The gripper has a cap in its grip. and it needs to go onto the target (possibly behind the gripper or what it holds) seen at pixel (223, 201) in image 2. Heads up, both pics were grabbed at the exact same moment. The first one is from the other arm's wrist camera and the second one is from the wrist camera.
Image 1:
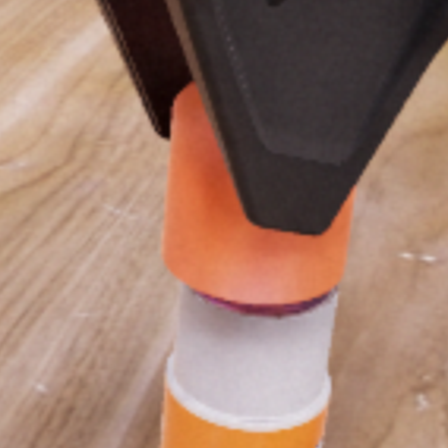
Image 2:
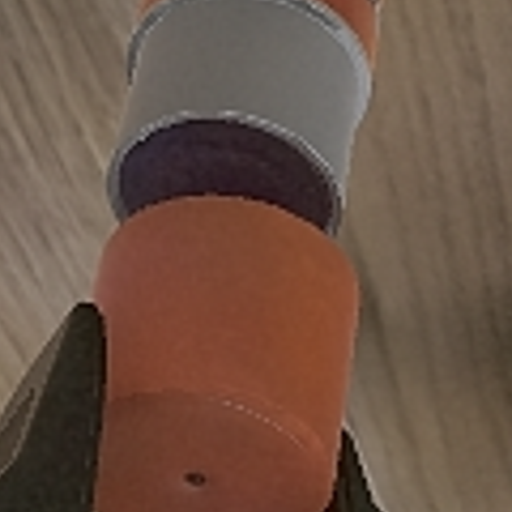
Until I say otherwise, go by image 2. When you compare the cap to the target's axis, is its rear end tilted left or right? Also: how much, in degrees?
Right, 1 deg
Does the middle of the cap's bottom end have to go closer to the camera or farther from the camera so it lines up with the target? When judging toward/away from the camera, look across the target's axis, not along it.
Closer
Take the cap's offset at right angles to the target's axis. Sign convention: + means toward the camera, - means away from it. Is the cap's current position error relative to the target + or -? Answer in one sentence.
The error is -.
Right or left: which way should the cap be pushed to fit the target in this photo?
It should be pushed to the left.
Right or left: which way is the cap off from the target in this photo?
It's off to the right.
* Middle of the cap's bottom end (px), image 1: (252, 256)
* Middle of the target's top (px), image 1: (259, 275)
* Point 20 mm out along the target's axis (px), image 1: (272, 159)
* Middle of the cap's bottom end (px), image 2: (228, 287)
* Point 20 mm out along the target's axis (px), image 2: (195, 346)
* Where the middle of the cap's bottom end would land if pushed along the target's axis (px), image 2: (237, 242)
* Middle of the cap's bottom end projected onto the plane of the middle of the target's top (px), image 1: (248, 294)
